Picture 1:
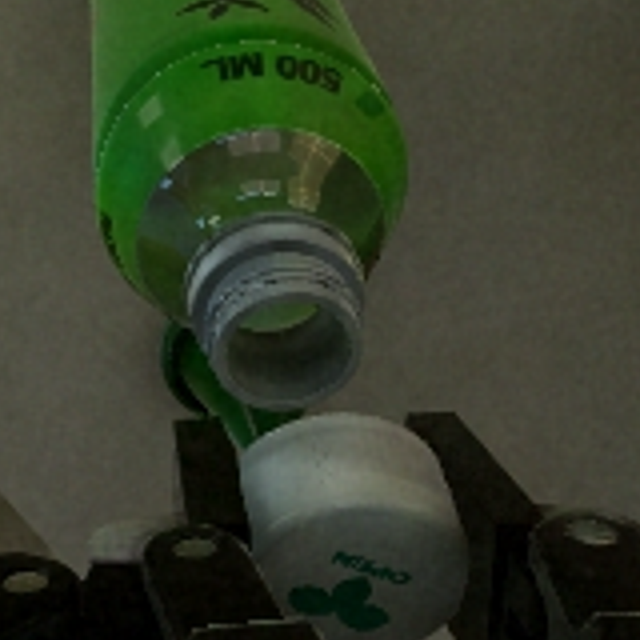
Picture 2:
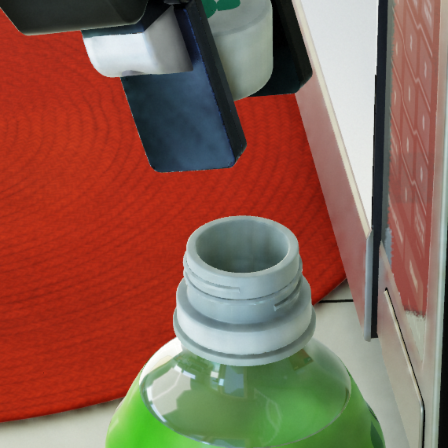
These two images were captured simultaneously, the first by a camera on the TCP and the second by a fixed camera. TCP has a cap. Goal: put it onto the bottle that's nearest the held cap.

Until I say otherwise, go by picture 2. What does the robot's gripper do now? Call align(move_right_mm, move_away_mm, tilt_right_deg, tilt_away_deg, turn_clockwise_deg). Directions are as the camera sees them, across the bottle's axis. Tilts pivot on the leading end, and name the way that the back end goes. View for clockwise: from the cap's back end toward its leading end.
align(8.2, -2.8, 0, 0, 0)
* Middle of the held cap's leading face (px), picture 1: (329, 494)
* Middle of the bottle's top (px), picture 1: (288, 354)
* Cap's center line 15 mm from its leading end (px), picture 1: (349, 577)
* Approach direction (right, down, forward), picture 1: [0.02, -0.59, 0.80]
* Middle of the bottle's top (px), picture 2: (242, 245)
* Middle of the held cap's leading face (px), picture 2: (203, 73)
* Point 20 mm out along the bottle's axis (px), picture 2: (242, 170)
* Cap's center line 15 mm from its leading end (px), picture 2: (202, 12)
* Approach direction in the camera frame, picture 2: [0.04, 0.83, 0.55]
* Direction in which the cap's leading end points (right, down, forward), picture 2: [0.04, 0.84, 0.55]
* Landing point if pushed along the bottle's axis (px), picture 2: (206, 239)
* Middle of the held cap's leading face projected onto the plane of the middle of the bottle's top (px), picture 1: (285, 313)
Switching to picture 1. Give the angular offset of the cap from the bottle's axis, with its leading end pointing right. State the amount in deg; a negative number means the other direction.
0
